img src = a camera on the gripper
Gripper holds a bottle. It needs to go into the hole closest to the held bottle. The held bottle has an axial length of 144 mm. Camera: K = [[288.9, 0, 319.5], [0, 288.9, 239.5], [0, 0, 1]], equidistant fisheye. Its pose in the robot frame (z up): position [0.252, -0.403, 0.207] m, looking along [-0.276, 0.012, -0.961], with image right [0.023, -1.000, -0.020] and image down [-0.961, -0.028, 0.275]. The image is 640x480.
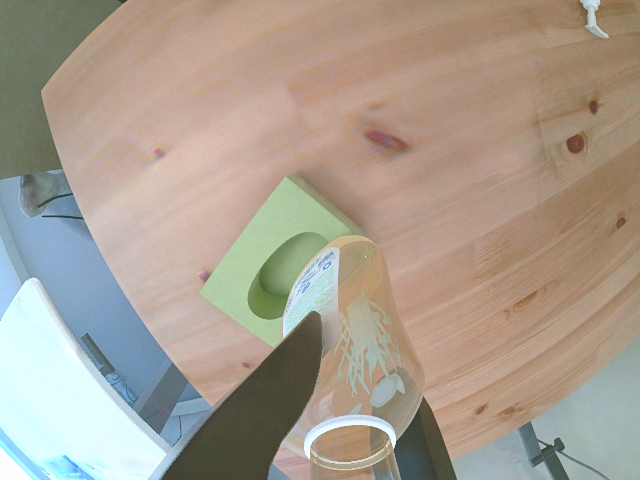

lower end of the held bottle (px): (329, 279)
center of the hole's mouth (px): (287, 279)
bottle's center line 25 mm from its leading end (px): (331, 294)
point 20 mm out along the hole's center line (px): (283, 291)
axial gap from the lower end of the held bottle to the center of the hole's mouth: 5.4 mm
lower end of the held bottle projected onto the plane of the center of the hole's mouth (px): (329, 275)
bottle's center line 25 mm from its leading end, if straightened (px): (330, 296)
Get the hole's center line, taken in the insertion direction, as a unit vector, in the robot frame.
[0.00, 0.00, -1.00]
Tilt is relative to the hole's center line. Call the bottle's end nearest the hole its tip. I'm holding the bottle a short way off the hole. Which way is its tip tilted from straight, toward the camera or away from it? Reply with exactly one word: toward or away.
away
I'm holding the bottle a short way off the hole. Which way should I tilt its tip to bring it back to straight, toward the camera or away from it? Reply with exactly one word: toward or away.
toward
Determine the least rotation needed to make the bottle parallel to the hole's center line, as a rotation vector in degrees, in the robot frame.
[-2, -3, 0]
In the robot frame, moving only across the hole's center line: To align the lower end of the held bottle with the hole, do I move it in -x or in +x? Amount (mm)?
-x, 3.5 mm
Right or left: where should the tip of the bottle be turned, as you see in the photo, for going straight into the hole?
right
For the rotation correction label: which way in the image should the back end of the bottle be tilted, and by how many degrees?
Left, 2°
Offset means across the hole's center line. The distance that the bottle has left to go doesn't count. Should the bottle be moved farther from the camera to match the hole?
Yes
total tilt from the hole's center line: 4°
